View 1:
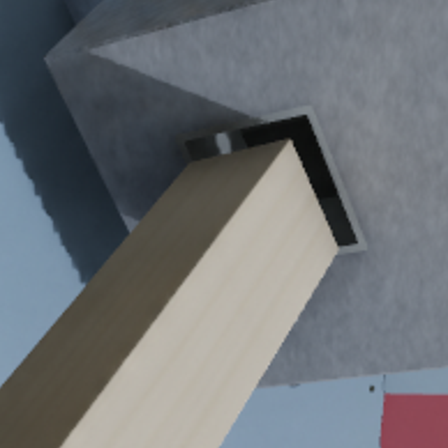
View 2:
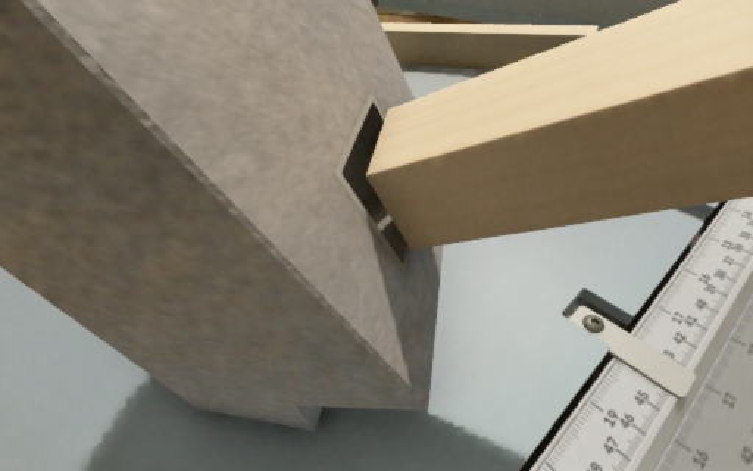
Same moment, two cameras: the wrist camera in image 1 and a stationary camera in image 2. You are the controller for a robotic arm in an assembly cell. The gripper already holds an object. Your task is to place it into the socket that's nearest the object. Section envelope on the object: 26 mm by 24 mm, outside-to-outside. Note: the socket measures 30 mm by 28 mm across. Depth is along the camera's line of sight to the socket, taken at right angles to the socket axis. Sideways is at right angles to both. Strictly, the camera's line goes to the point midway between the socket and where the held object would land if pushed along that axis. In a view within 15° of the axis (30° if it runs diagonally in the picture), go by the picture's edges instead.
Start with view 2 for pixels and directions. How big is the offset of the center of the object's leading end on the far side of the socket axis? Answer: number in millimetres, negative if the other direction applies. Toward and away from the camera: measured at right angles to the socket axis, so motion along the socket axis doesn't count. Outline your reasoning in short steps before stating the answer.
View 2: leading end at (399,179), socket at (387,180)
View 1: leading end at (264,205), socket at (271,192)
Let g be the gap along the axis, d the offset away from view 2's camera, and s the offset downward in view 2
s ≈ 0.4 mm
In view 2 it looks 2.8 mm out along the axis: 0.92 g + 0.4 d = 2.8
In view 1 it looks 3.0 mm out along the axis: 0.6 g + 0.77 d + 0.24 s = 3.0
Solving: g = 2.1 mm, d = 2.1 mm
Final answer: +2.1

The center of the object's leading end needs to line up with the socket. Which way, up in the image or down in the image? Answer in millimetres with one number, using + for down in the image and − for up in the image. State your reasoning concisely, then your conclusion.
Leading end at (399,179), socket at (387,180)
Gap along the axis ≈ 2.1 mm
Pushed straight in, it lands at (391,181)
Its miss has a component of 1.8 px down in the image
Scale that way ≈ 4.14 px/mm
Offset = 1.8 / 4.14 = 0.4 mm
Final answer: -0.4

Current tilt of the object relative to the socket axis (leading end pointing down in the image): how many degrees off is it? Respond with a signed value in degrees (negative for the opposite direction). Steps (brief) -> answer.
Leading end at (399,179)
50 mm back along its center line: (652,112)
If it were straight, that would be at (650,102)
The difference has a component of 10.0 px down in the image
At about 5.7 px/mm, that's 10.0 / 5.7 = 1.8 mm
Its rear end leans asin(1.8 / 50) = 2° that way, so its leading end points up in the image
Final answer: -2

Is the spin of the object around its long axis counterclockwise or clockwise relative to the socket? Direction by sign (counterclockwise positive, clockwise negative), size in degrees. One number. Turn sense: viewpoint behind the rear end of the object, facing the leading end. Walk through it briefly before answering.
Across its leading end, its midline runs from (377,139) to (417,213)
Matched to the socket, that would run from (377,137) to (417,214)
So it's rolled about 2° counterclockwise
Final answer: +2

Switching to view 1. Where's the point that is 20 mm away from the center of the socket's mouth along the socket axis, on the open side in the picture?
(237,245)

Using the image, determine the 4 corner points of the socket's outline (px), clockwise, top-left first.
(183,141), (307,114), (358,243), (238,263)

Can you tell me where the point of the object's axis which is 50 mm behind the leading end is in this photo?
(162,347)

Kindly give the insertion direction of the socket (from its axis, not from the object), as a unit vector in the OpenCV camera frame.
[0.35, -0.57, 0.74]

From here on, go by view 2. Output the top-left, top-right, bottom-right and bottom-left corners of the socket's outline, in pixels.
(372,100), (417,186), (403,264), (341,172)

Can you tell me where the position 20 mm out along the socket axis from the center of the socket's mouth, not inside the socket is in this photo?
(469,155)

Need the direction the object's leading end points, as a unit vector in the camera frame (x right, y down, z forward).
[-0.87, 0.16, 0.46]

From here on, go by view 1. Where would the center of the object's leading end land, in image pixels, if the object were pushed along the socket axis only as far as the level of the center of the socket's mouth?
(267,200)

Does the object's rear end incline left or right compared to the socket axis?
Left

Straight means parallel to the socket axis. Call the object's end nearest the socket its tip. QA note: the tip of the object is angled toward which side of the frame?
Right
